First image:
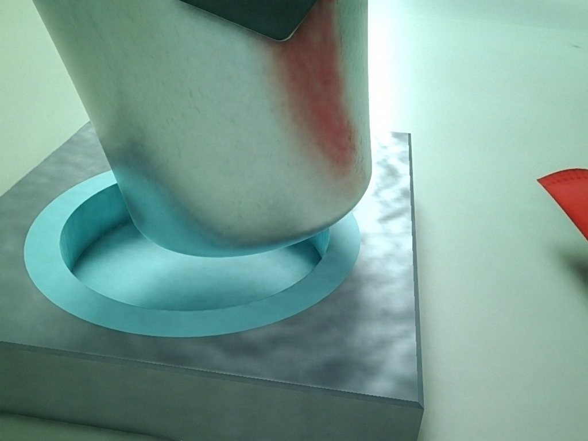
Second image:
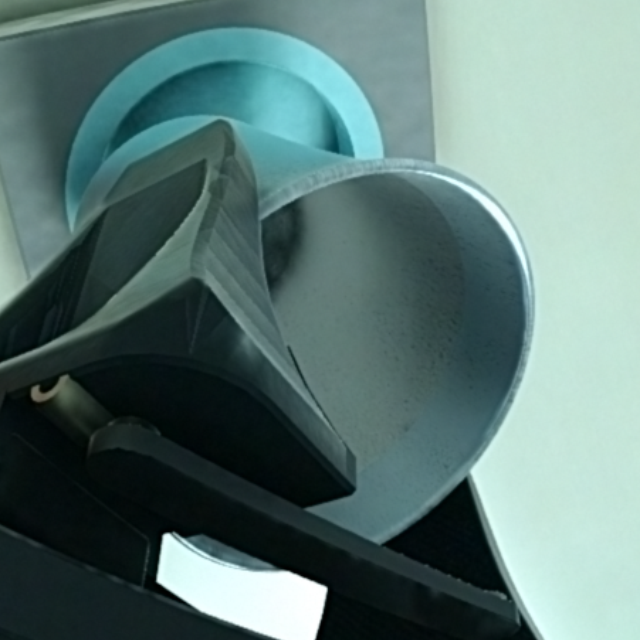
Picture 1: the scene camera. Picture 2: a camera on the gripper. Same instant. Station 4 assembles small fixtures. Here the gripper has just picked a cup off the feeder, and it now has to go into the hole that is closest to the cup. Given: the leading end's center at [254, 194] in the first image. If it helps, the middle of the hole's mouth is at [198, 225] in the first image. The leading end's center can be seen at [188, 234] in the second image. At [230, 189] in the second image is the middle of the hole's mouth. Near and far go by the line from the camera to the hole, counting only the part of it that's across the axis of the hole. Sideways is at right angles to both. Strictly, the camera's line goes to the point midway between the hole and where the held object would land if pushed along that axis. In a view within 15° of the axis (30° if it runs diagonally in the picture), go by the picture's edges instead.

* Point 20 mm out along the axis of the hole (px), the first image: [195, 153]
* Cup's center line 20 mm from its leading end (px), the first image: [237, 121]
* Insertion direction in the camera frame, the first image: [-0.05, 0.85, 0.52]
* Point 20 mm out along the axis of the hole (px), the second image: [249, 221]
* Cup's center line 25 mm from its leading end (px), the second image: [229, 272]
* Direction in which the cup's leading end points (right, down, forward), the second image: [-0.43, -0.25, 0.87]
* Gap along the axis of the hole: 7 mm
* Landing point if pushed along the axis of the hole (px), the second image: [184, 221]
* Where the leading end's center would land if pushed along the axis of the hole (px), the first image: [253, 219]

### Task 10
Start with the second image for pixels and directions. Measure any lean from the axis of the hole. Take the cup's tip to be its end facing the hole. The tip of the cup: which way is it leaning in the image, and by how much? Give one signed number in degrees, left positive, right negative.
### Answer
12°

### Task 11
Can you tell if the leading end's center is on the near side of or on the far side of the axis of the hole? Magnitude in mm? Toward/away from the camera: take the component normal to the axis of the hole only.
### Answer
2 mm to the far side

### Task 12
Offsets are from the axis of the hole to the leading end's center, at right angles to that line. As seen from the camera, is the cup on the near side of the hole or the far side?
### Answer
far
